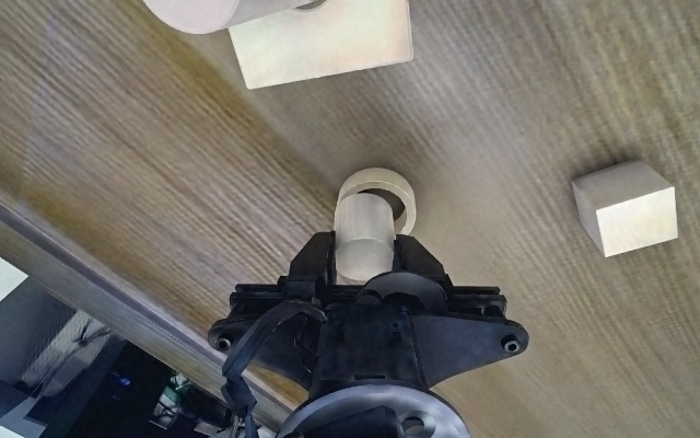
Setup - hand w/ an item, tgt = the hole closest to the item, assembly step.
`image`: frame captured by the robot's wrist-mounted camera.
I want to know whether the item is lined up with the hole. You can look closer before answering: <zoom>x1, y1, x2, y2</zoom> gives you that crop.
<zoom>290, 160, 450, 320</zoom>
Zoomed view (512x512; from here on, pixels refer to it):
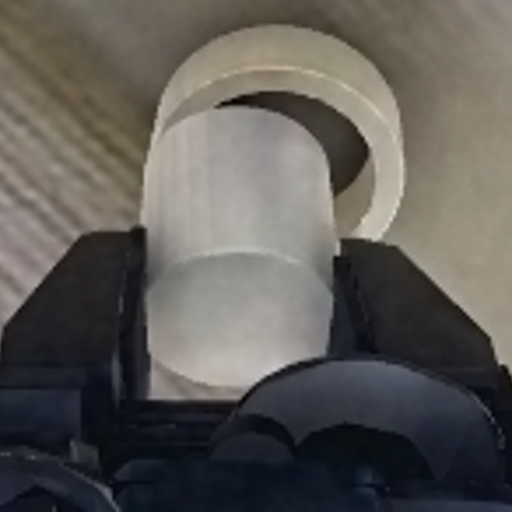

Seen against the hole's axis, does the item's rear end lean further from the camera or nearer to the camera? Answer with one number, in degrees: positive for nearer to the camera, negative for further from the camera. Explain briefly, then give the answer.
Leading end at (236, 177)
30 mm back along its center line: (238, 319)
If it were straight, that would be at (223, 295)
The difference has a component of 25.1 px further from the camera
At about 5.58 px/mm, that's 25.1 / 5.58 = 4.5 mm
Its rear end leans asin(4.5 / 30) = 9° that way, so its leading end points nearer to the camera
=> -9

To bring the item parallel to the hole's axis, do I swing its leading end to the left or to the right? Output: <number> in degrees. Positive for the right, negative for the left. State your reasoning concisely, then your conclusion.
Leading end at (236, 177)
30 mm back along its center line: (238, 319)
If it were straight, that would be at (223, 295)
The difference has a component of 16.9 px to the right
At about 7.15 px/mm, that's 16.9 / 7.15 = 2.4 mm
Its rear end leans asin(2.4 / 30) = 5° that way, so its leading end points to the left
=> 5

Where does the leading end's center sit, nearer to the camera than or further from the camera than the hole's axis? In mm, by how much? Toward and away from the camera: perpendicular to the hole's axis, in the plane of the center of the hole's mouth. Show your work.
Leading end at (236, 177), hole at (274, 180)
Gap along the axis ≈ 4.5 mm
Pushed straight in, it lands at (238, 162)
Its miss has a component of 15.1 px nearer to the camera
Scale that way ≈ 5.19 px/mm
Offset = 15.1 / 5.19 = 2.9 mm
=> 2.9 mm nearer
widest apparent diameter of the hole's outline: 202 px
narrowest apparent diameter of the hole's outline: 168 px
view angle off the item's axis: 42 degrees
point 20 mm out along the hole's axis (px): (269, 253)
